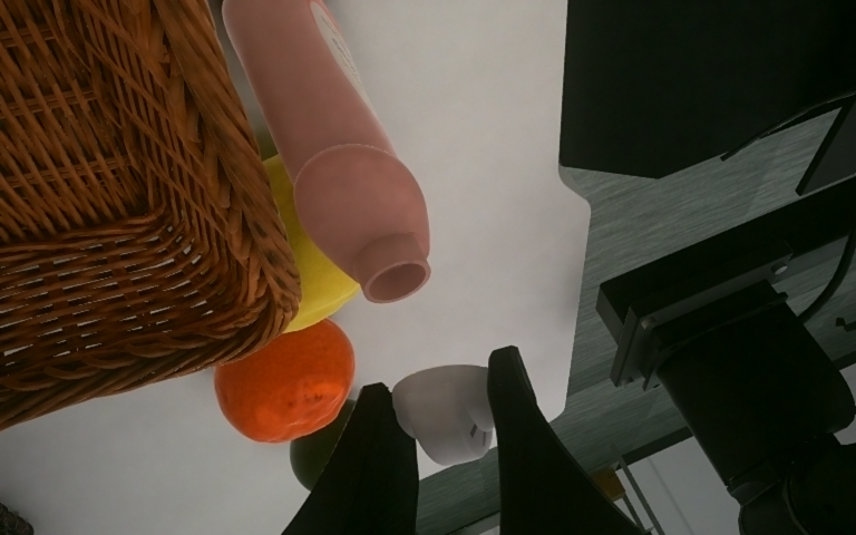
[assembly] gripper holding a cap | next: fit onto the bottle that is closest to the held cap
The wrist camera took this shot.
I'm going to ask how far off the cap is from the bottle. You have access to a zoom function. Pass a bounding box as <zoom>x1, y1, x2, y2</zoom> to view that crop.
<zoom>200, 175, 560, 535</zoom>
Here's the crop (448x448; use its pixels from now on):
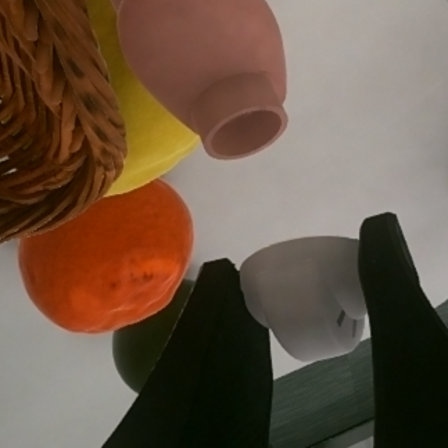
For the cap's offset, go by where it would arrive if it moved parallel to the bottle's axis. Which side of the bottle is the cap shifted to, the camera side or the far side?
The far side, 7.9 mm.
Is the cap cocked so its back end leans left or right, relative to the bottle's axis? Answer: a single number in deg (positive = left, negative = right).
16
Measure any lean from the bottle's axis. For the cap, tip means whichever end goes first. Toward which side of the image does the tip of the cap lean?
Right
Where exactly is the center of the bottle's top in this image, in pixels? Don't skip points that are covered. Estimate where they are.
(246, 133)
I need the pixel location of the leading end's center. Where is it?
(308, 261)
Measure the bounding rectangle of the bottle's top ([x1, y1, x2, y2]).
[204, 105, 288, 160]
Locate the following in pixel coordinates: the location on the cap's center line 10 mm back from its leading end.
(314, 308)
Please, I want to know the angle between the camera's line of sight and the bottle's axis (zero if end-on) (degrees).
60
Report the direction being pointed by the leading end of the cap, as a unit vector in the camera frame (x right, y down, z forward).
[-0.10, -0.85, 0.52]
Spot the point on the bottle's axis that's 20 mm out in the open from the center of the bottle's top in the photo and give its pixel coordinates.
(281, 212)
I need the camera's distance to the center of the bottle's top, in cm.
18.4 cm
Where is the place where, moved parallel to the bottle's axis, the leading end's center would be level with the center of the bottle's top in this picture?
(258, 148)
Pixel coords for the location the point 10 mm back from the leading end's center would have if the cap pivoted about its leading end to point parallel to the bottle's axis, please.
(327, 305)
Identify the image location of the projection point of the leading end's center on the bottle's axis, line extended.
(298, 250)
